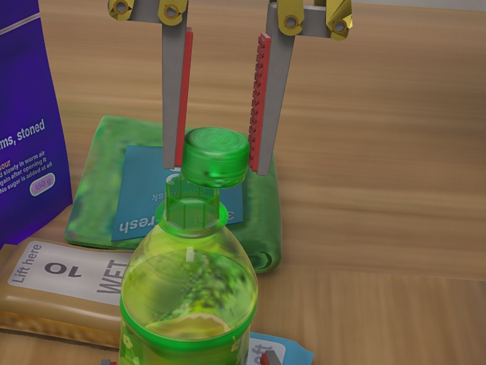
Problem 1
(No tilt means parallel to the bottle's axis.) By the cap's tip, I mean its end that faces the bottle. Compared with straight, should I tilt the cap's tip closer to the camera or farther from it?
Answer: Farther from the camera.
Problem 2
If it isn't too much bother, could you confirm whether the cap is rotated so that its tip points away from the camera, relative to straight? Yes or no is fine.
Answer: No
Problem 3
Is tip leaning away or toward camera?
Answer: toward
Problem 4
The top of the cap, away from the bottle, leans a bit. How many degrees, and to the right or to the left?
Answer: 3° to the right
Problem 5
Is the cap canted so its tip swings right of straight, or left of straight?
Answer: Left
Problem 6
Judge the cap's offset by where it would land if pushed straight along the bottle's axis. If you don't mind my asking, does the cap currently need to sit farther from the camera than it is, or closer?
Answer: closer
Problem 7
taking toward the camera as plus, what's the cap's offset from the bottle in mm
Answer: -7.4 mm
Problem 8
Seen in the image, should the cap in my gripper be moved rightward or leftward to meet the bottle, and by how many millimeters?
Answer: Leftward, 8.5 mm
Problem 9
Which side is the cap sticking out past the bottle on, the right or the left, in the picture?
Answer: right
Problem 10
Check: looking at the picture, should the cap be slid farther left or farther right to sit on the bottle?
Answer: Farther left
